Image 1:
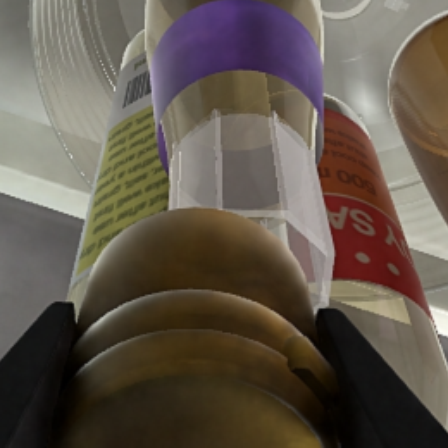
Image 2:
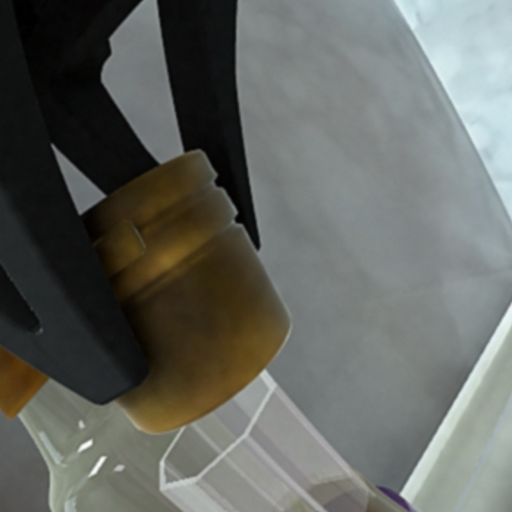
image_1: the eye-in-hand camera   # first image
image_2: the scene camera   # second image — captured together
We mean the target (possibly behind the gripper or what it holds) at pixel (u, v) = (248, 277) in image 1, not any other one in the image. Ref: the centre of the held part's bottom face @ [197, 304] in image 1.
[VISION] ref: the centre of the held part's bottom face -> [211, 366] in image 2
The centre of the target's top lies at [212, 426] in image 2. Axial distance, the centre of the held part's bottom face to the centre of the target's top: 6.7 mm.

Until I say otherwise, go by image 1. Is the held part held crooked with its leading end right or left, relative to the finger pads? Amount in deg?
1 degree right
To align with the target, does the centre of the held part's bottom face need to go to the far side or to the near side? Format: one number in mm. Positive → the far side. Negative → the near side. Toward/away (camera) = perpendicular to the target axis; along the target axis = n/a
+1.0
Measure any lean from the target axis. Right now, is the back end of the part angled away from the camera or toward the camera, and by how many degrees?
Toward the camera, 8 degrees
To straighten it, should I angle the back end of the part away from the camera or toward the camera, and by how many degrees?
Away from the camera, 8 degrees
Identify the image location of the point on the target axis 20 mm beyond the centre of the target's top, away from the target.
[254, 381]
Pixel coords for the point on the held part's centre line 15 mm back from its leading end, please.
[195, 374]
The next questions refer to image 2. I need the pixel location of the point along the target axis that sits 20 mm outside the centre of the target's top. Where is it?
[134, 336]
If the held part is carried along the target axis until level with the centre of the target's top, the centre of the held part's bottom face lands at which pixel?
[234, 394]
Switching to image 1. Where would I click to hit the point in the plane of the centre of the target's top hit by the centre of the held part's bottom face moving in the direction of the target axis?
[198, 273]
